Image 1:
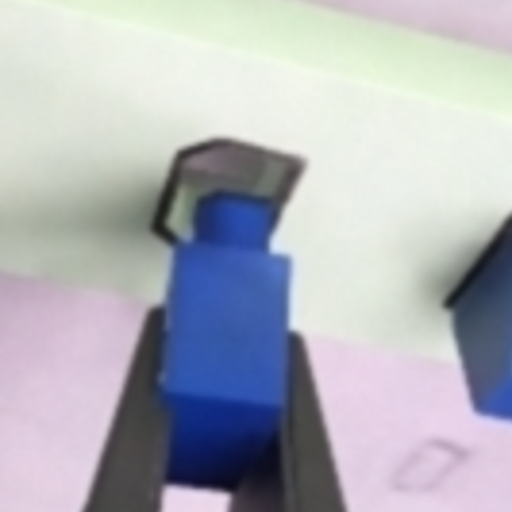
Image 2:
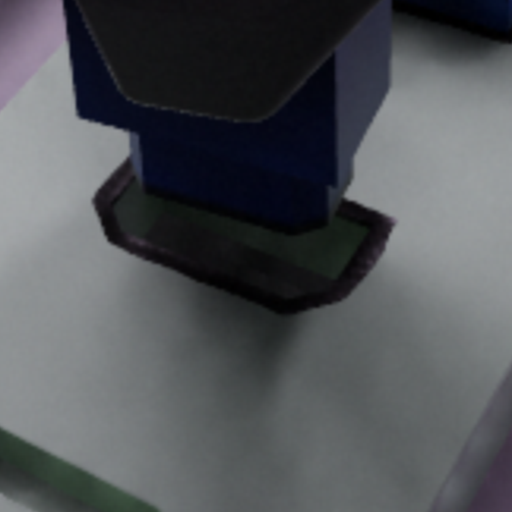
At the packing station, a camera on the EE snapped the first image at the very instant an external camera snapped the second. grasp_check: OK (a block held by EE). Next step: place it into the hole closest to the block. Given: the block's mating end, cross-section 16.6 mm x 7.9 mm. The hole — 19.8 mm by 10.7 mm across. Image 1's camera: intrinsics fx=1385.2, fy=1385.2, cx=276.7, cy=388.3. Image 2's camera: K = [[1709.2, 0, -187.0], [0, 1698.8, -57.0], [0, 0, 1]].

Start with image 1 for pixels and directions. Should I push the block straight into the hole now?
No. Roll the block 6° clockwise, as seen from its rear end. Then push it straight in.
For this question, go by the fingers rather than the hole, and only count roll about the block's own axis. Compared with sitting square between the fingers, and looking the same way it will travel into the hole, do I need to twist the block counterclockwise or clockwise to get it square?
clockwise
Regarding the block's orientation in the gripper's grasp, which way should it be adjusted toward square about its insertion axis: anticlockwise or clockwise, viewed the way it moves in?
Clockwise
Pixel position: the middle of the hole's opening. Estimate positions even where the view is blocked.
(222, 203)
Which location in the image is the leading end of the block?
(224, 236)
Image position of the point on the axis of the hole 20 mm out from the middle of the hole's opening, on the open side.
(206, 357)
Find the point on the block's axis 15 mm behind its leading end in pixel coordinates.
(215, 351)
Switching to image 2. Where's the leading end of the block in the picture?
(236, 182)
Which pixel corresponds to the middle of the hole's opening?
(232, 222)
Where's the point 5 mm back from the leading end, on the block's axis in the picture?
(233, 137)
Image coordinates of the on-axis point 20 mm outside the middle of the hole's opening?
(225, 41)
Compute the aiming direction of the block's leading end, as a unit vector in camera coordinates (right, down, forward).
[0.18, 0.80, 0.57]
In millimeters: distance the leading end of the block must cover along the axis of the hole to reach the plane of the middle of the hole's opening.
4.3 mm
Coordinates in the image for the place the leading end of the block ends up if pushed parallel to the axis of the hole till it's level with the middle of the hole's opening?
(237, 218)
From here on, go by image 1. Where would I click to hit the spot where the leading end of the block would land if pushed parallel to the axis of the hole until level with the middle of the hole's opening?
(227, 205)
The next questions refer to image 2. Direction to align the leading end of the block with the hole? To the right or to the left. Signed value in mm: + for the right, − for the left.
-0.4
